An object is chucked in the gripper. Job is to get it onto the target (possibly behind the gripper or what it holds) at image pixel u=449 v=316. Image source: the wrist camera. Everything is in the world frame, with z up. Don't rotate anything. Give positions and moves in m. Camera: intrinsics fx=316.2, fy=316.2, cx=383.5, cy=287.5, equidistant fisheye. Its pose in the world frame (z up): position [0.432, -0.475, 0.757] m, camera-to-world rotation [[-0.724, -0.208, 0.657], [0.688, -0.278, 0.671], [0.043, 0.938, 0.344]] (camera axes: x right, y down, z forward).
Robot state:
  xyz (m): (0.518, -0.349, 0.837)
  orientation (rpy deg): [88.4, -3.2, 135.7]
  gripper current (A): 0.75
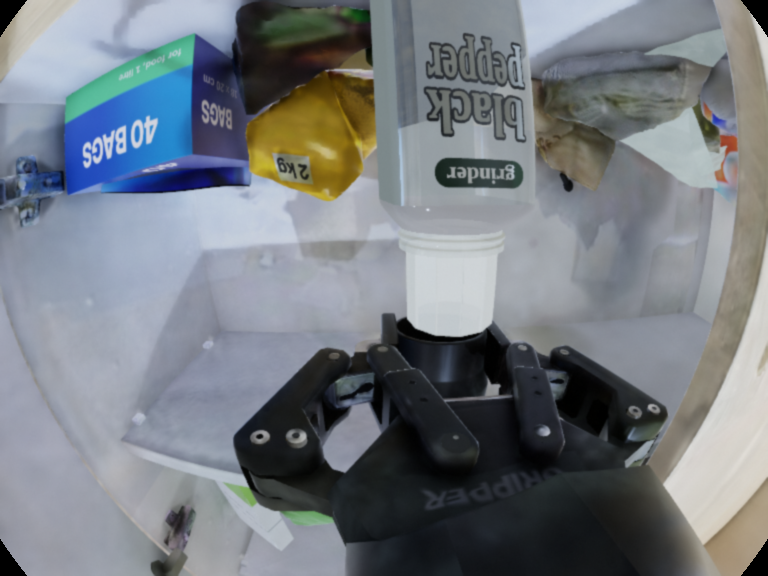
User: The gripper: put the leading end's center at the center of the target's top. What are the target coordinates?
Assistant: (0.514, -0.347, 0.832)
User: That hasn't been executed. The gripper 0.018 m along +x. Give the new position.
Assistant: (0.536, -0.349, 0.837)
